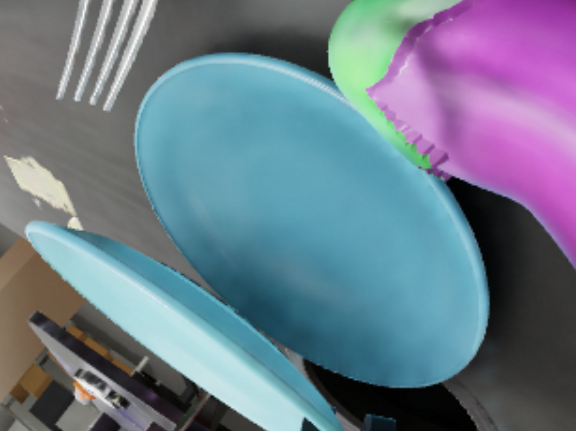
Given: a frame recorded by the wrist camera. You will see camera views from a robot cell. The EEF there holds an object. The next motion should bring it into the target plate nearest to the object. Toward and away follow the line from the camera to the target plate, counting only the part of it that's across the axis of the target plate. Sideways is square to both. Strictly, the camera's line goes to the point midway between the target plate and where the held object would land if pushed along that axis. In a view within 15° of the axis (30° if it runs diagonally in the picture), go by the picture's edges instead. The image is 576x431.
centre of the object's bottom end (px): [212, 321]
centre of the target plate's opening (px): [284, 246]
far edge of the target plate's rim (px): [232, 303]
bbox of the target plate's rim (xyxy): [141, 68, 470, 378]
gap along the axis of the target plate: 20 mm
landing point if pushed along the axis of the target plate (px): [261, 266]
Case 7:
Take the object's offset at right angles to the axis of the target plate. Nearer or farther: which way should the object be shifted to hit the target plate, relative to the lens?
Nearer
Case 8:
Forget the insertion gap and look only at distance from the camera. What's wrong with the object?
Too far from the camera.
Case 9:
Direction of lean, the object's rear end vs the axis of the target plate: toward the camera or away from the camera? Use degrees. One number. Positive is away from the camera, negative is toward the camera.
+9.4
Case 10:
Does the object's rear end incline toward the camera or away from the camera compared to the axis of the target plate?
away
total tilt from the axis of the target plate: 10.1°
